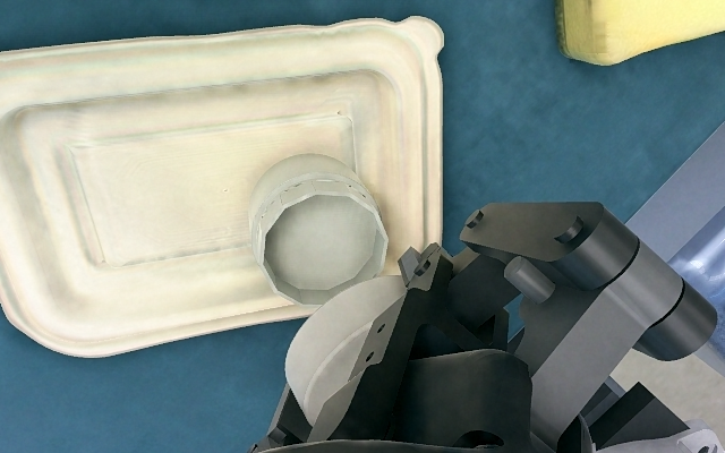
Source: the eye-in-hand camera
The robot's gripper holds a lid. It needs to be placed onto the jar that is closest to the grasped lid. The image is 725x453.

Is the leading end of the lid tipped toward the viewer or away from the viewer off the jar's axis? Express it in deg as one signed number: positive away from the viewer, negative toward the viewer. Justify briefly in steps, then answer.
Leading end at (360, 339)
10 mm back along its center line: (376, 361)
If it were straight, that would be at (368, 357)
The difference has a component of 7.9 px away from the viewer
At about 2.54 px/mm, that's 7.9 / 2.54 = 3.1 mm
Its rear end leans asin(3.1 / 10) = 18° that way, so its leading end points toward the viewer
Final answer: -18

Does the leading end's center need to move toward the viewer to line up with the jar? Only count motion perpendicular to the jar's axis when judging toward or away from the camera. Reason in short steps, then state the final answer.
Leading end at (360, 339), jar at (325, 252)
Gap along the axis ≈ 29.5 mm
Pushed straight on, it lands at (343, 294)
Its miss has a component of 46.0 px away from the viewer
Scale that way ≈ 2.36 px/mm
Offset = 46.0 / 2.36 = 19.5 mm
Final answer: yes

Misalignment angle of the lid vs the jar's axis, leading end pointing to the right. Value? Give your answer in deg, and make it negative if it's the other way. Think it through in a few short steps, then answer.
Leading end at (360, 339)
10 mm back along its center line: (376, 361)
If it were straight, that would be at (368, 357)
The difference has a component of 6.2 px to the right
At about 3.2 px/mm, that's 6.2 / 3.2 = 1.9 mm
Its rear end leans asin(1.9 / 10) = 11° that way, so its leading end points to the left
Final answer: -11

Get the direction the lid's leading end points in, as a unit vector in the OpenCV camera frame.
[-0.48, -0.55, 0.69]
